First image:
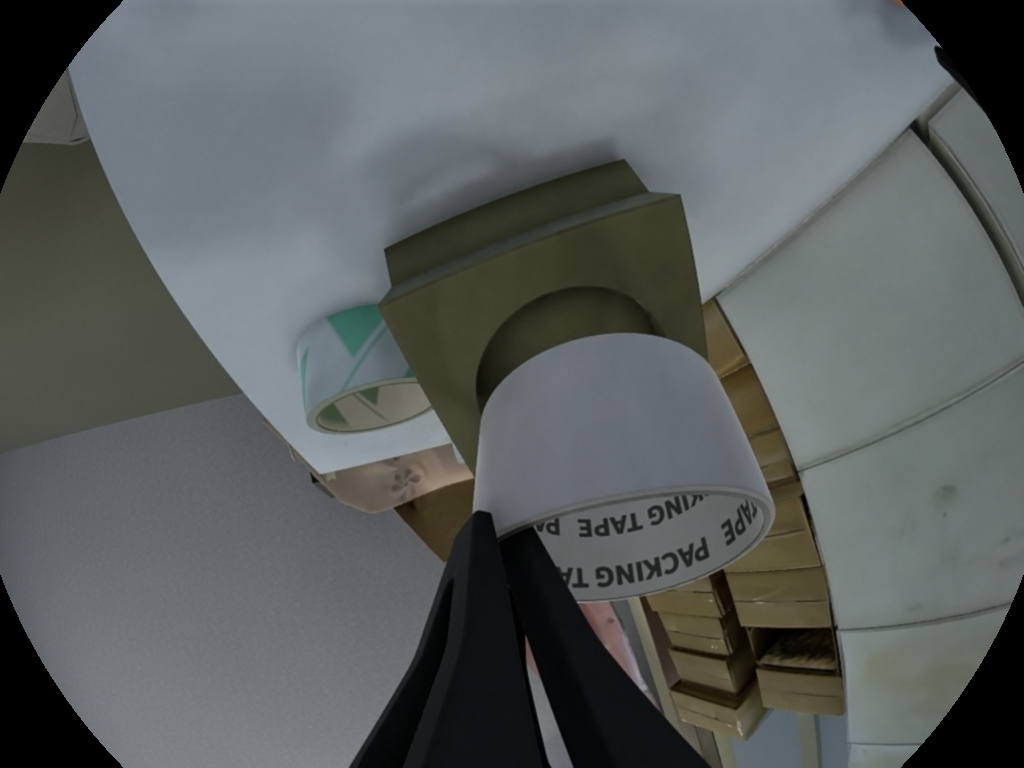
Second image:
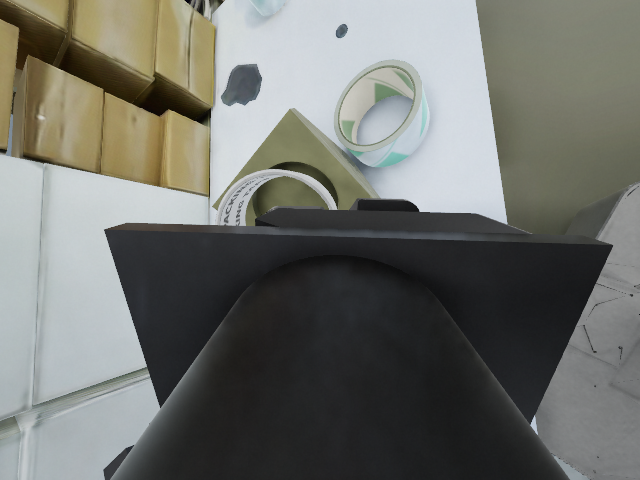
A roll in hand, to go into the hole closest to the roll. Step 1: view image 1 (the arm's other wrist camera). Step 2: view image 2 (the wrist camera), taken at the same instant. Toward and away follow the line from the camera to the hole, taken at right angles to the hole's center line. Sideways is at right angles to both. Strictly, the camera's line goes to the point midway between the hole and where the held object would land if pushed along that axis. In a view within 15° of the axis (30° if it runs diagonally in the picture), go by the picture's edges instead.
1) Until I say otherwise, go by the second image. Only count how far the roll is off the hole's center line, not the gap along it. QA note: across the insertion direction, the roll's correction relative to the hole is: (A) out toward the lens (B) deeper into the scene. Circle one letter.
A

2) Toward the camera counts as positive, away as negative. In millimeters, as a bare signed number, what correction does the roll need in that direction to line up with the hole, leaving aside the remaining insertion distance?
0.8

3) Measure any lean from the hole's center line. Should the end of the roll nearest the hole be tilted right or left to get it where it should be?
left

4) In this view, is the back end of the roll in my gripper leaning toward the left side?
Yes

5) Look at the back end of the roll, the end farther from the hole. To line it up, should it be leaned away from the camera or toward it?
Away
